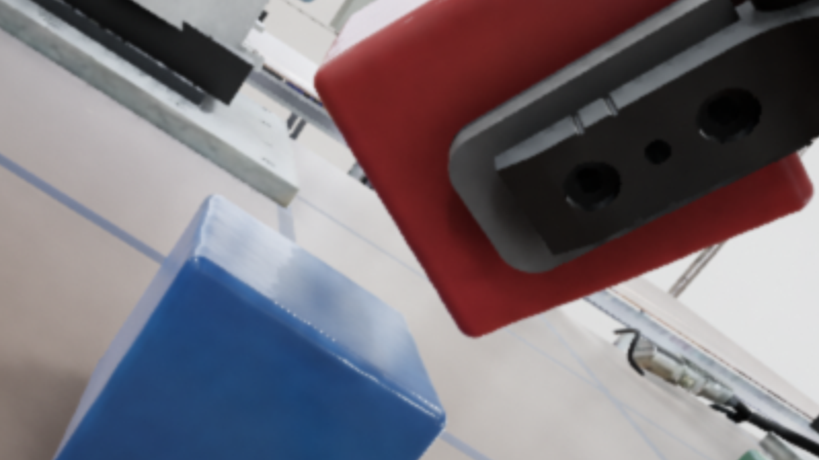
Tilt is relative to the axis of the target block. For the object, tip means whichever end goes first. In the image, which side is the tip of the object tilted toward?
Left
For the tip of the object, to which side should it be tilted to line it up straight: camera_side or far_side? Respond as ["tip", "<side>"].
["tip", "camera_side"]
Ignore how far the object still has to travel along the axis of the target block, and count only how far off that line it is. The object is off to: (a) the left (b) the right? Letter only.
a
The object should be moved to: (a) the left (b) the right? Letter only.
b
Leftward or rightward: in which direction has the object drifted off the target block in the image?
Leftward
